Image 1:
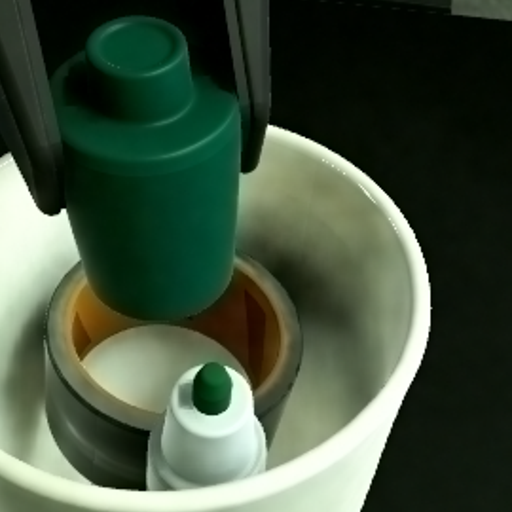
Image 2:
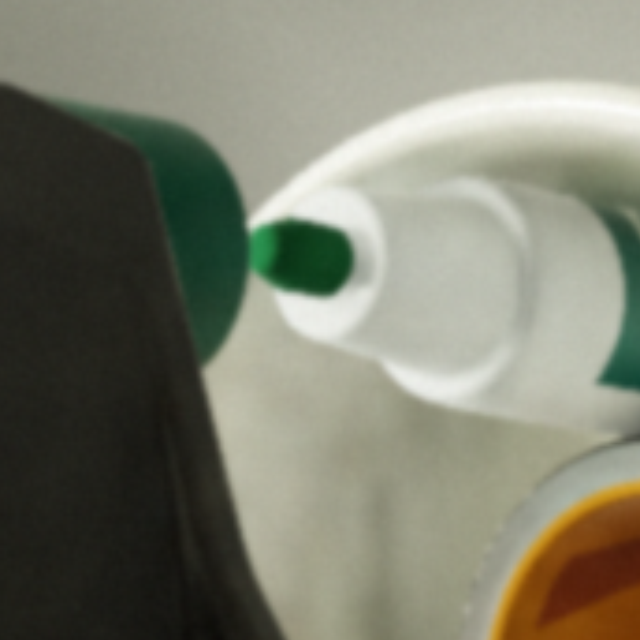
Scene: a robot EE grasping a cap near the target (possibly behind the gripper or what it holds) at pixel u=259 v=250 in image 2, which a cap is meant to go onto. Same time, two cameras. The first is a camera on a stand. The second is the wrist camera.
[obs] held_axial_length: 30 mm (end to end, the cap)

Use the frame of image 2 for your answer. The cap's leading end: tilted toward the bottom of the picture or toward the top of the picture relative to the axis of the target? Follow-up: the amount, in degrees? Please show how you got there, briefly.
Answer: Leading end at (150, 255)
10 mm back along its center line: (37, 250)
If it were straight, that would be at (35, 248)
The difference has a component of 2.0 px toward the bottom of the picture
At about 16.98 px/mm, that's 2.0 / 16.98 = 0.1 mm
Its rear end leans asin(0.1 / 10) = 1° that way, so its leading end points toward the top of the picture
Final answer: 1° up
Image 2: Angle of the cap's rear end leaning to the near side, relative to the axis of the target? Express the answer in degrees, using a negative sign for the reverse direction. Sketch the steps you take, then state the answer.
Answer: Leading end at (150, 255)
10 mm back along its center line: (37, 250)
If it were straight, that would be at (35, 248)
The difference has a component of 2.1 px to the near side
At about 11.86 px/mm, that's 2.1 / 11.86 = 0.2 mm
Its rear end leans asin(0.2 / 10) = 1° that way, so its leading end points to the far side
Final answer: 1
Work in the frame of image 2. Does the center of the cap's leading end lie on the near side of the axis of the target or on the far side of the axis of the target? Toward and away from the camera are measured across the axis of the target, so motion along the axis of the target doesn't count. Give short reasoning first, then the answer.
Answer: Image 2: leading end at (150, 255), target at (259, 250)
Image 1: leading end at (160, 266), target at (213, 371)
Let g be the gap along the axis, d the offset away from image 2's camera, and s the offset downward in image 2
s ≈ 0.8 mm
In image 2 it looks 6.7 mm out along the axis: 0.65 g + 0.76 d = 6.7
In image 1 it looks -6.0 mm across the axis (right is positive): 0.98 d + 0.19 s = -6.0
Solving: g = 17.6 mm, d = -6.3 mm
Final answer: Near side
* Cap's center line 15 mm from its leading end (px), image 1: (151, 168)
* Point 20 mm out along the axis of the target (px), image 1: (212, 266)
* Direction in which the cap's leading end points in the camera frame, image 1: [-0.03, 0.64, 0.77]
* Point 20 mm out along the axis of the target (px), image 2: (54, 236)
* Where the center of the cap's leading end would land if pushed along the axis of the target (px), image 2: (329, 266)
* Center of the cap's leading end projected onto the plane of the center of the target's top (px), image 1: (166, 359)
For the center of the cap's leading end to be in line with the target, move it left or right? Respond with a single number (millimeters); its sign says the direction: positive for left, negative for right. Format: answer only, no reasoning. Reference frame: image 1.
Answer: -5.9
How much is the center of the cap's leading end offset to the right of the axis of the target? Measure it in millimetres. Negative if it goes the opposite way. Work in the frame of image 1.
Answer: -5.9
